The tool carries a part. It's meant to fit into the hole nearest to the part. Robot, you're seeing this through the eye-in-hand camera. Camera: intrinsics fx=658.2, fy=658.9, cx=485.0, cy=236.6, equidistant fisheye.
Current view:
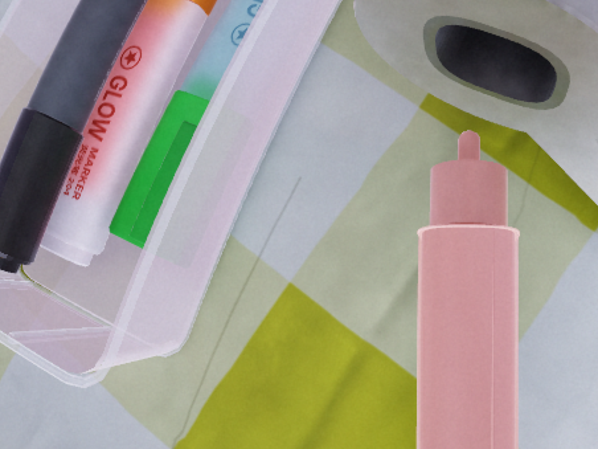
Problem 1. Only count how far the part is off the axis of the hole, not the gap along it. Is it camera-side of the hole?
No.
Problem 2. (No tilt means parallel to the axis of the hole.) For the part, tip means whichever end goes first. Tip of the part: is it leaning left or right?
Left.
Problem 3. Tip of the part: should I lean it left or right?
Right.
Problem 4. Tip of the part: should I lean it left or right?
Right.
